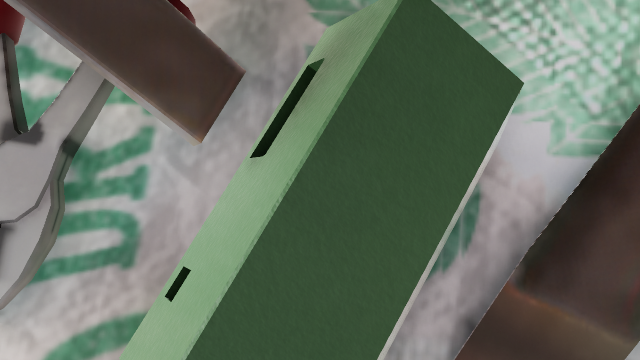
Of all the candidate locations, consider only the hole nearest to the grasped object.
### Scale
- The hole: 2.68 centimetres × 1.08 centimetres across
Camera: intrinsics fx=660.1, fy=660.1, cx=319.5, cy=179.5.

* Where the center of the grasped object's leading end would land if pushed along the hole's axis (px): (263, 138)
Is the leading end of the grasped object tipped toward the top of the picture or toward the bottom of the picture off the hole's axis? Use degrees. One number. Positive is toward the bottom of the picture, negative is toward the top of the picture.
4
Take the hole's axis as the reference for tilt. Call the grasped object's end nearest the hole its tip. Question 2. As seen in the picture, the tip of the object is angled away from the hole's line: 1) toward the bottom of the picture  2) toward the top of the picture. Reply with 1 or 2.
1
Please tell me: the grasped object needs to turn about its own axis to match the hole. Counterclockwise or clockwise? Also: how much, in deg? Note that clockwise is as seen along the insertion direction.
10° clockwise
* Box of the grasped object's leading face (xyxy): [193, 71, 249, 146]
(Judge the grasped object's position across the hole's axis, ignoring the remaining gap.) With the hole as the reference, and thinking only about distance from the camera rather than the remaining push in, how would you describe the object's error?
Further from the camera than the target
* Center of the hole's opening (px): (287, 108)
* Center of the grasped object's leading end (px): (221, 108)
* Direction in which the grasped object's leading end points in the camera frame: [0.70, 0.58, 0.41]
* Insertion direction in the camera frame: [0.77, 0.55, 0.33]
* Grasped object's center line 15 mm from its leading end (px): (168, 65)
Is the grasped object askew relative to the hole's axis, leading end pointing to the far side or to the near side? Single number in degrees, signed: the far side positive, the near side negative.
5
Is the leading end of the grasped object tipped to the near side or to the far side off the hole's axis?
Far side
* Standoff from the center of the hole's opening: 12 mm
